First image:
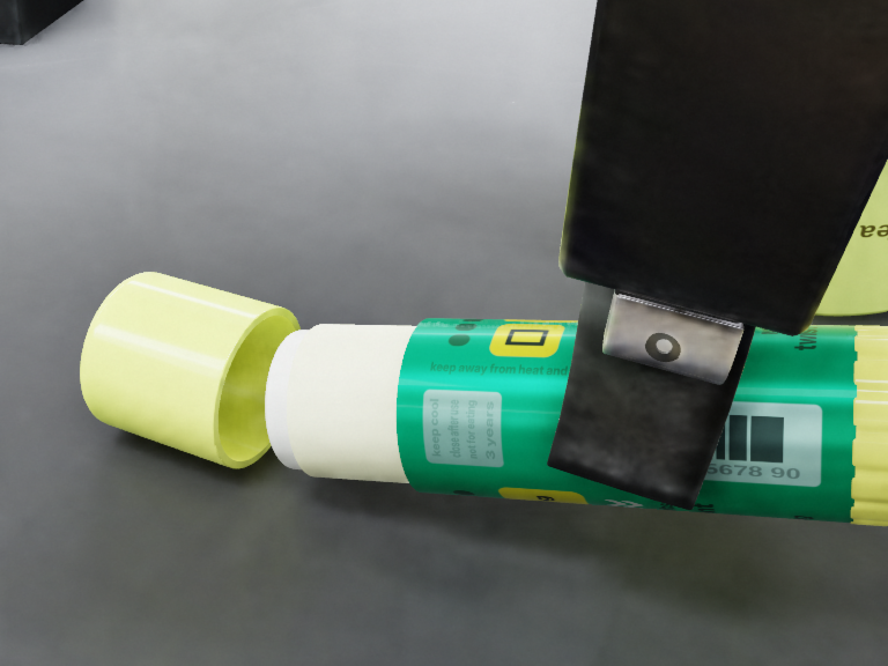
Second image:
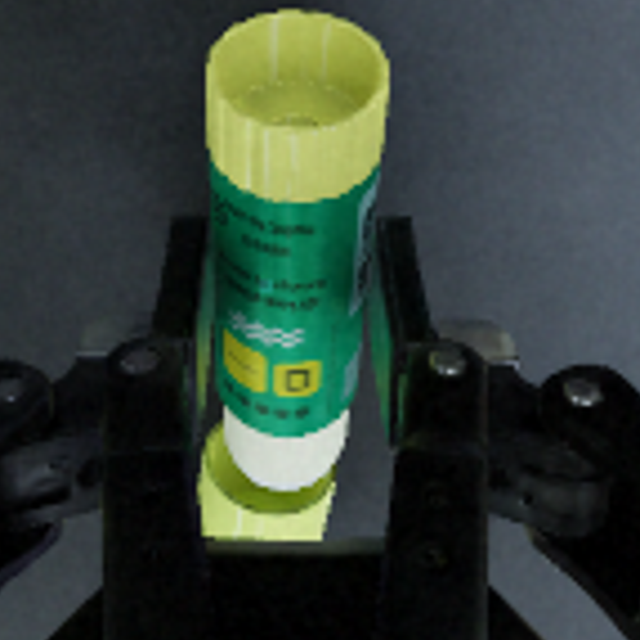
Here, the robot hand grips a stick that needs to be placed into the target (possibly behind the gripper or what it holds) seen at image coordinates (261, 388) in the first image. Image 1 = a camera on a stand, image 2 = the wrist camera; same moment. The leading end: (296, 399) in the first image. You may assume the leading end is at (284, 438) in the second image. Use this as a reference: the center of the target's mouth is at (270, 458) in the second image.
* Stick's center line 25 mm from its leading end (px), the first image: (427, 405)
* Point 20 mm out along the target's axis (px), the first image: (357, 418)
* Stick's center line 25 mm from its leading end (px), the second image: (286, 372)
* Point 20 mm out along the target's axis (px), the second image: (282, 393)
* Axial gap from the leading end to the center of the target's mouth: 9 mm
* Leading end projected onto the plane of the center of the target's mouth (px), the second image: (279, 465)
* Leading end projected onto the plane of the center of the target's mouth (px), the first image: (255, 386)
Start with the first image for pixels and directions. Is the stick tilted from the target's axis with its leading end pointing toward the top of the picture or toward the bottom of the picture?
Down
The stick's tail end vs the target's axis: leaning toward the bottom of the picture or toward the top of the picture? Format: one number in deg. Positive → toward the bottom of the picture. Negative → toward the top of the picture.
-13
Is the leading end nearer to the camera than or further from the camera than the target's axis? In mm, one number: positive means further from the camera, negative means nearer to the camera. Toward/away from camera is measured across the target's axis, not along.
-3
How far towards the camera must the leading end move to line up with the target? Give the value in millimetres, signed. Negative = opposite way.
-3
